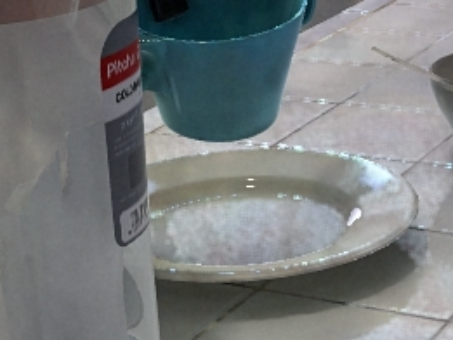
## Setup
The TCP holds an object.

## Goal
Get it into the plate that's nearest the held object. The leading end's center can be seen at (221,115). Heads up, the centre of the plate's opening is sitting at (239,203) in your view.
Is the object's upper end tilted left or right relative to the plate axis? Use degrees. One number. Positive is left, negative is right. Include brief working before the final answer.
Leading end at (221,115)
50 mm back along its center line: (217,29)
If it were straight, that would be at (214,25)
The difference has a component of 2.5 px right
At about 1.86 px/mm, that's 2.5 / 1.86 = 1.3 mm
Its upper end leans asin(1.3 / 50) = 1° that way, so its leading end points left
Answer: -1
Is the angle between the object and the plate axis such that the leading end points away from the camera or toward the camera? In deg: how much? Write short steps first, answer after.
If it were straight, the object would be seen about 74° from end-on
It's seen about 64° from end-on
Its upper end leans 74 - 64 = 10° toward the camera, so its leading end points away from the camera
Answer: Away, 10°
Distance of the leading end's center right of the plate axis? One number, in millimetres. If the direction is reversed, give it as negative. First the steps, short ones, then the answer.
Leading end at (221,115), plate at (239,203)
Gap along the axis ≈ 55.1 mm
Pushed straight in, it lands at (228,208)
Its miss has a component of 11.3 px left
Scale that way ≈ 1.71 px/mm
Offset = 11.3 / 1.71 = 6.6 mm
Answer: -6.6
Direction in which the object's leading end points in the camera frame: [0.02, 0.78, 0.63]
